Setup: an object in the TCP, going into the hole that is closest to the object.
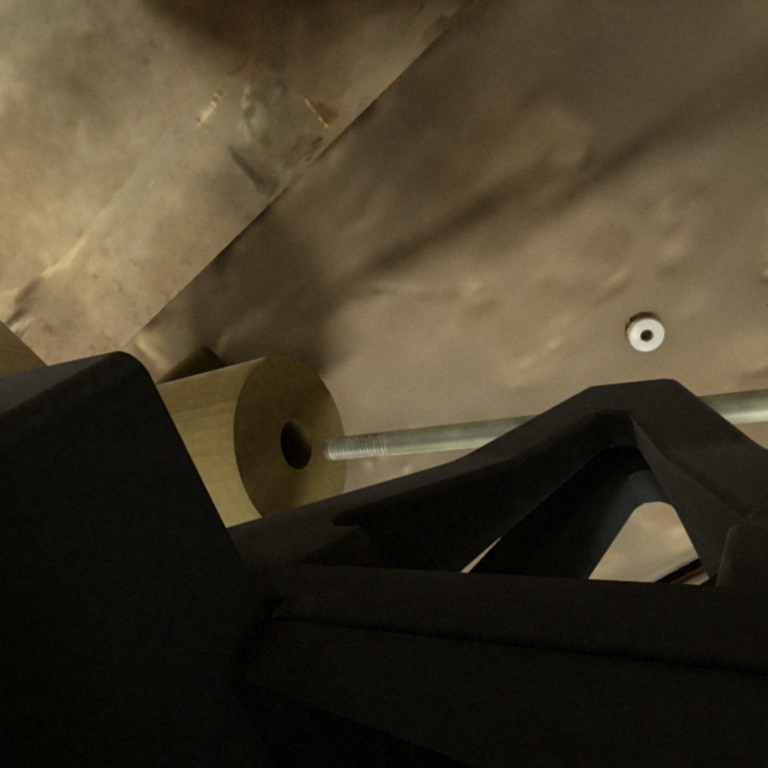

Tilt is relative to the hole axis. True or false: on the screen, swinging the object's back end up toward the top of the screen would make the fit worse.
False
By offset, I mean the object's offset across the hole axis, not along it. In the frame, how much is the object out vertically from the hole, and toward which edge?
2.0 mm, toward the bottom edge
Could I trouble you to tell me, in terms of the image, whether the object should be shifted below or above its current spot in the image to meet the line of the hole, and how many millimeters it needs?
Above, 2.0 mm
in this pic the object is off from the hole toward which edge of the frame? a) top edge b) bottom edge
b
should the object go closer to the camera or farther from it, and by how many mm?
closer to the camera, 3.4 mm
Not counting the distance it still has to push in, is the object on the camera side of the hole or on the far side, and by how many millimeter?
On the far side, 3.4 mm.
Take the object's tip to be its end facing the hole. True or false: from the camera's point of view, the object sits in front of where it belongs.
False
